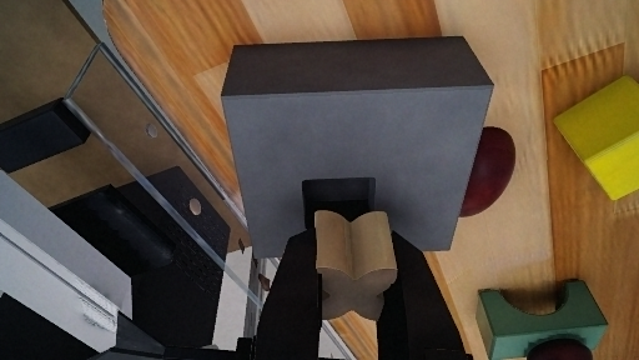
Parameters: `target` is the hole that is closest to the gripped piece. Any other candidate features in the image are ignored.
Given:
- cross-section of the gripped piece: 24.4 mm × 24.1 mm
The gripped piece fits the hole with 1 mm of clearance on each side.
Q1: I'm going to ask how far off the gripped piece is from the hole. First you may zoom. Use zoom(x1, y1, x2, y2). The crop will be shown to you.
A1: zoom(200, 70, 440, 310)
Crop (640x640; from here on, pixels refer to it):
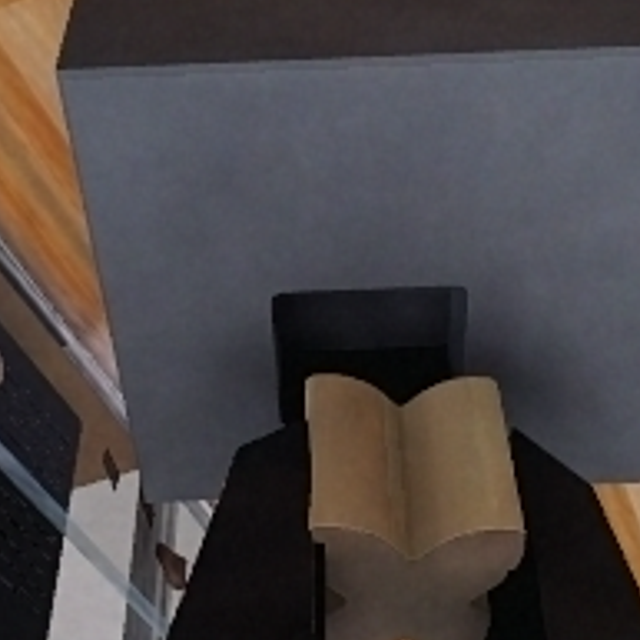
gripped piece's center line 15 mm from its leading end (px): (403, 533)
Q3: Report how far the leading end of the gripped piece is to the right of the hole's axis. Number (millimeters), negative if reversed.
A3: 2.5
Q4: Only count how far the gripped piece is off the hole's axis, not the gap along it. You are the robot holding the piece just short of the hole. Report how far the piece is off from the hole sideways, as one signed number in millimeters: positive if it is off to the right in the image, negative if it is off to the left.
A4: +2.5 mm
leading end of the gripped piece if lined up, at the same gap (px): (376, 435)
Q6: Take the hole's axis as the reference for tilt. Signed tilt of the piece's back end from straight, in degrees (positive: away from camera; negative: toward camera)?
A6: -6°
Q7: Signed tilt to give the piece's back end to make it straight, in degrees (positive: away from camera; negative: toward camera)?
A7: +6°
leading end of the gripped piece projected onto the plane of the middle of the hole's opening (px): (388, 370)
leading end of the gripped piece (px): (396, 445)
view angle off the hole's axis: 46 degrees
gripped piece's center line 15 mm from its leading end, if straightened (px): (406, 541)
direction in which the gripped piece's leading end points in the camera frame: [0.00, -0.59, 0.81]
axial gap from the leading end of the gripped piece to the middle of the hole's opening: 13.6 mm
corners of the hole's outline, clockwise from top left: (269, 292), (469, 284), (459, 420), (280, 427)
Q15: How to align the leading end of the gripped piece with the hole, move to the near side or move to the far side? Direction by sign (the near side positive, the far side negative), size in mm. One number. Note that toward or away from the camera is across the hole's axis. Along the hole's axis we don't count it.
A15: 2.4
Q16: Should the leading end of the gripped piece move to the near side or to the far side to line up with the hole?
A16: near side
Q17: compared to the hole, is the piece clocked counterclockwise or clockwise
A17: clockwise
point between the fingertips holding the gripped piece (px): (400, 495)
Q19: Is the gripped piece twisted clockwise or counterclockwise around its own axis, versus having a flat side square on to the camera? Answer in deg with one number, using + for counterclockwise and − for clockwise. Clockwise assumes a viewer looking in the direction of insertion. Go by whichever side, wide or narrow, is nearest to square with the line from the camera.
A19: -7
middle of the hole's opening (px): (369, 360)
